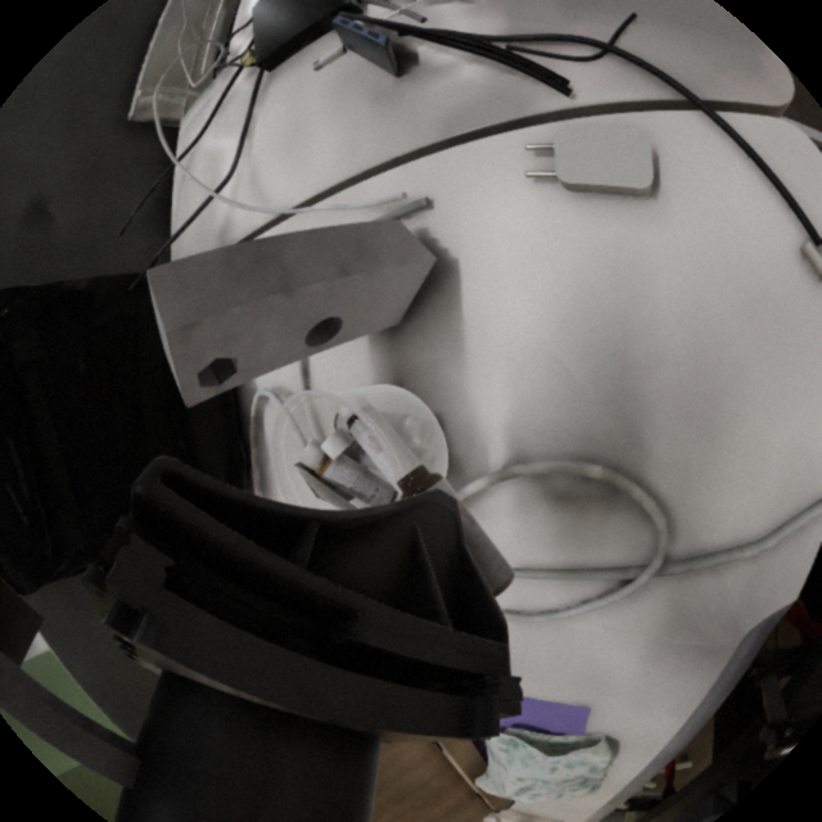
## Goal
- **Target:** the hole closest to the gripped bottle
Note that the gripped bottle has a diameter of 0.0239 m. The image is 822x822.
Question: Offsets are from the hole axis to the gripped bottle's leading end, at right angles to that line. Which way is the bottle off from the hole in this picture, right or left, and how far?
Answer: Left, 5 mm
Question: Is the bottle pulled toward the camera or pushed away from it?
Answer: pulled
